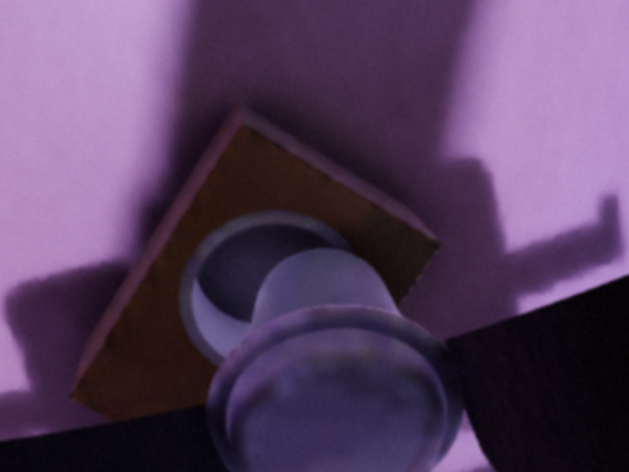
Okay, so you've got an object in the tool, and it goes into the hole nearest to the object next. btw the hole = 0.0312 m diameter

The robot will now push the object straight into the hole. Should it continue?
No. Tilt the object's rear end 6° right and 3° to the near side, pivoting on its leading end. Move the object 8.7 mm left and 2.8 mm to the near side. Then guide it straight in.
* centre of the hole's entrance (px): (273, 299)
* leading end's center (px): (321, 303)
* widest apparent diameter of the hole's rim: 162 px
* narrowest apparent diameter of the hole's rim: 146 px
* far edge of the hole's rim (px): (294, 367)
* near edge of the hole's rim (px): (251, 226)
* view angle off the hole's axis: 24°
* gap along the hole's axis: 1.5 mm
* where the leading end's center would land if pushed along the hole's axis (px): (320, 300)
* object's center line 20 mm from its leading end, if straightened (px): (339, 350)
